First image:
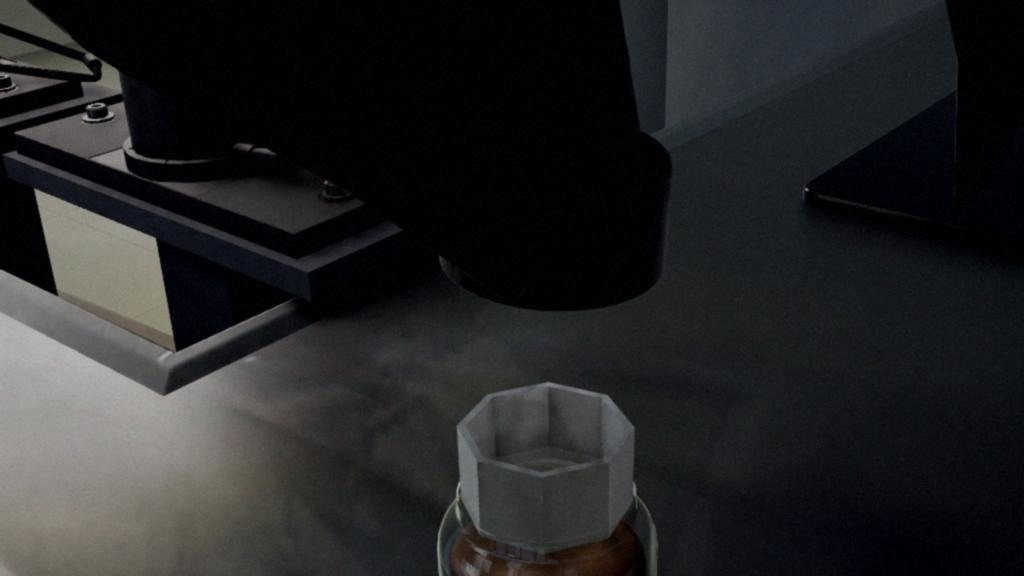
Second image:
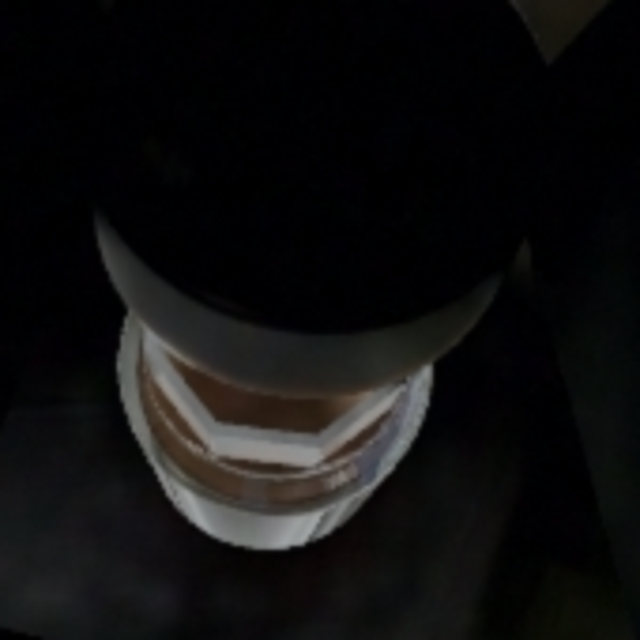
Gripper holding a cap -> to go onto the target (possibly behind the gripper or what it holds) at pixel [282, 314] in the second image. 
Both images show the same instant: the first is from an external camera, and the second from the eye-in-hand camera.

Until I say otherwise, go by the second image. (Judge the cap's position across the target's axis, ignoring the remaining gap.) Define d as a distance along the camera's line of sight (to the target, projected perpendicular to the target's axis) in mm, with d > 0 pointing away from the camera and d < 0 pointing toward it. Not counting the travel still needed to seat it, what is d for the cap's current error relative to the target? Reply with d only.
2.1

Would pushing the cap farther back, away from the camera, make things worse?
Yes

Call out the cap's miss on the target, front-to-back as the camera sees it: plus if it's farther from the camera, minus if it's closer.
+2.1 mm

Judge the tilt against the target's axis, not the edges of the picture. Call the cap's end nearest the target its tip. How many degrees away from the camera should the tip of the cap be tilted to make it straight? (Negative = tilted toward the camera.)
3.8°

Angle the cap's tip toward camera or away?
away
